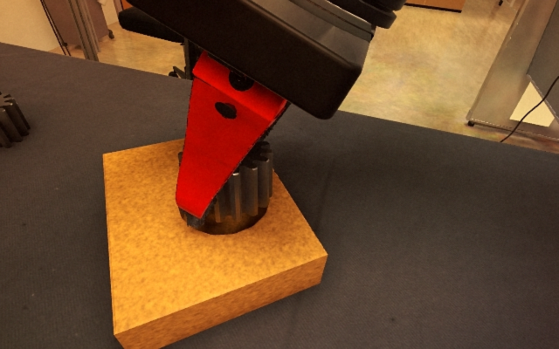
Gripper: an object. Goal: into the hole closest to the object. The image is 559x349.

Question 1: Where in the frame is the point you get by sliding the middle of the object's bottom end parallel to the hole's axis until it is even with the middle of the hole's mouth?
(229,200)
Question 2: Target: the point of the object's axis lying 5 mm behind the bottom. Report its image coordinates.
(228,186)
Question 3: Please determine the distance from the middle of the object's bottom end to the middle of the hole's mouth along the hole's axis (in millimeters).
4.3 mm
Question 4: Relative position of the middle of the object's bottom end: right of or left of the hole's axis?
right
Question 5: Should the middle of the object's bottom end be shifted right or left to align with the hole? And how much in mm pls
left, 2.6 mm
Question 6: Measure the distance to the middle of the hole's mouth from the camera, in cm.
16.3 cm
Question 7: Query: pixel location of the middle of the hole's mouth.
(224,198)
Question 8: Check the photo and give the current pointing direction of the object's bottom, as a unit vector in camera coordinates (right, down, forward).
[-0.03, 0.85, 0.53]
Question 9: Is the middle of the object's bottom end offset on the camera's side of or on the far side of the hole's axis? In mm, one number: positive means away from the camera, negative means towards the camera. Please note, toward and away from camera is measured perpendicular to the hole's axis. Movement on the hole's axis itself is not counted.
-2.0
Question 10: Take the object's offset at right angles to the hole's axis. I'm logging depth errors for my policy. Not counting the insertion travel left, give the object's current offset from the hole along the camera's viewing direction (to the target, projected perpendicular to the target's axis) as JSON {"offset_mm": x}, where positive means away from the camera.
{"offset_mm": -2.0}
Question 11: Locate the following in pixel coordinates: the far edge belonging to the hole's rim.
(222,168)
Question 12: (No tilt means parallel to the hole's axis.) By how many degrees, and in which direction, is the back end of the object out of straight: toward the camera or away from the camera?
10.1°, away from the camera
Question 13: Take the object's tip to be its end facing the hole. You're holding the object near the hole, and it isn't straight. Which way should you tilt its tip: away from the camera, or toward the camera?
away
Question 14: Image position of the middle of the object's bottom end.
(229,194)
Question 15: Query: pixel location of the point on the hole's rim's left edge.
(177,202)
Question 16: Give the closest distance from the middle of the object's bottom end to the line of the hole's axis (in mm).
3.3 mm
